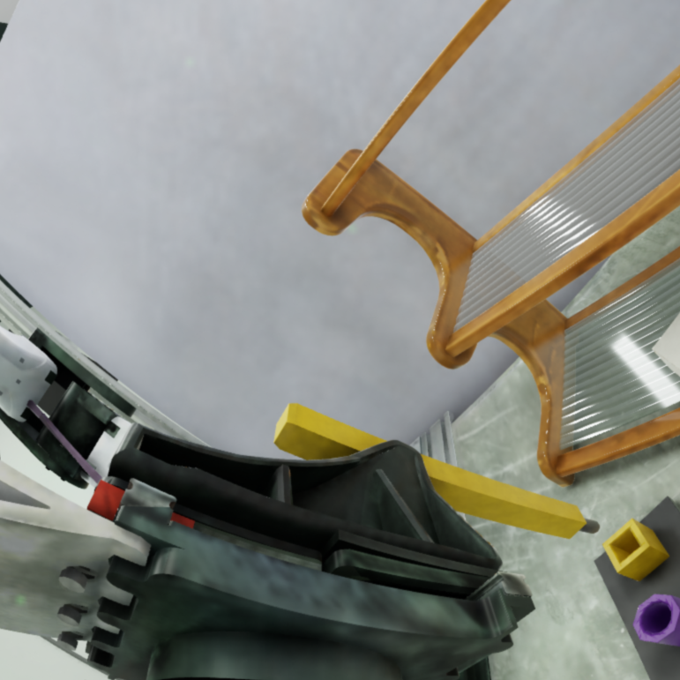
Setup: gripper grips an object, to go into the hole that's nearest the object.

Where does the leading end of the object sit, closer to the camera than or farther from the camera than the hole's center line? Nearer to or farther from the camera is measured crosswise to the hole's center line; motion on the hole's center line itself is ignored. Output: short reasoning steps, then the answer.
Leading end at (596, 527), hole at (625, 545)
Gap along the axis ≈ 30.4 mm
Pushed straight in, it lands at (621, 540)
Its miss has a component of 5.3 px farther from the camera
Scale that way ≈ 1.22 px/mm
Offset = 5.3 / 1.22 = 4.3 mm
So: farther
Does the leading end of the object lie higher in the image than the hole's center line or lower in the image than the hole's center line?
higher
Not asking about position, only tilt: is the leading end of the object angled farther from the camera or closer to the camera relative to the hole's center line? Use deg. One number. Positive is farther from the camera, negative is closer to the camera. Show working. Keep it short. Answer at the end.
If it were straight, the object would be seen about 39° from end-on
It's seen about 38° from end-on
Its rear end leans 39 - 38 = 1° closer to the camera, so its leading end points farther from the camera
So: 1
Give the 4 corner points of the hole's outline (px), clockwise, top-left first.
(609, 544), (629, 527), (641, 545), (620, 563)
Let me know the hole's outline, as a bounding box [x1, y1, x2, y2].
[609, 527, 641, 563]
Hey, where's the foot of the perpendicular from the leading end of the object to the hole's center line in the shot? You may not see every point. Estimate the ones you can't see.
(599, 532)
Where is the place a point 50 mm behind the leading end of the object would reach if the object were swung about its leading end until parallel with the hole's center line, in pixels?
(544, 500)
